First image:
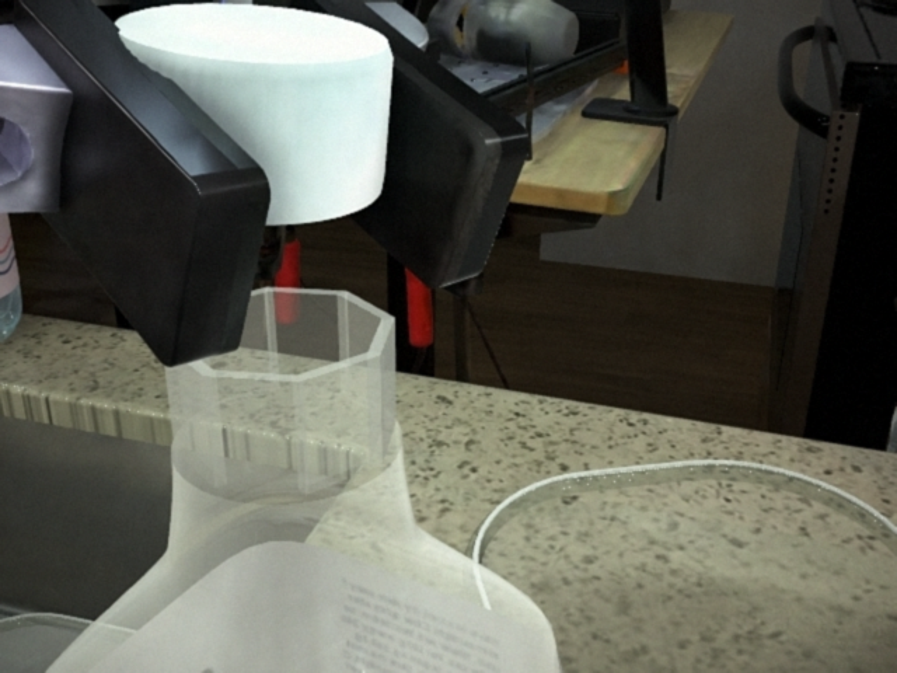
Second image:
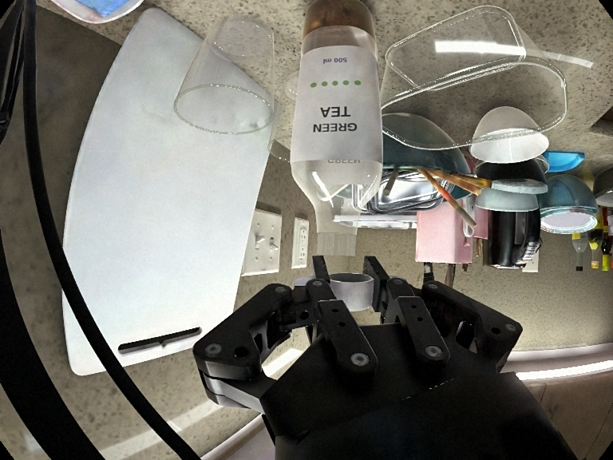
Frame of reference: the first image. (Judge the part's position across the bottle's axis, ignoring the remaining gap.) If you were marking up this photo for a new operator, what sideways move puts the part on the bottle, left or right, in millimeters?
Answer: Right, 2 mm

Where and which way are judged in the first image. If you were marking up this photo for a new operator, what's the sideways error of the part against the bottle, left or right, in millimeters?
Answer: Left, 2 mm

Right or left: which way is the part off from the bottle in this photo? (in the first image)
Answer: It's off to the left.

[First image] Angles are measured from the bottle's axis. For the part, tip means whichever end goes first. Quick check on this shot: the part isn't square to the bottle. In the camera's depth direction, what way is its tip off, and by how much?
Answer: Away from the camera, 3°

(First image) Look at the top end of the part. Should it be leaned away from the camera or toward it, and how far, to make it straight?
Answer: Away from the camera, 3 degrees

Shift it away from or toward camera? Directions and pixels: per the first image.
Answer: Toward

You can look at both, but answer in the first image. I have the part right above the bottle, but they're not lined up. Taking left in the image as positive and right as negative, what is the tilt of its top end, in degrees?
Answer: -5°

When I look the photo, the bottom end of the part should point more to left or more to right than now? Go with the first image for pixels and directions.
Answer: right

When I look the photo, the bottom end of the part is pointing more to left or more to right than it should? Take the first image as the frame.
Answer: left
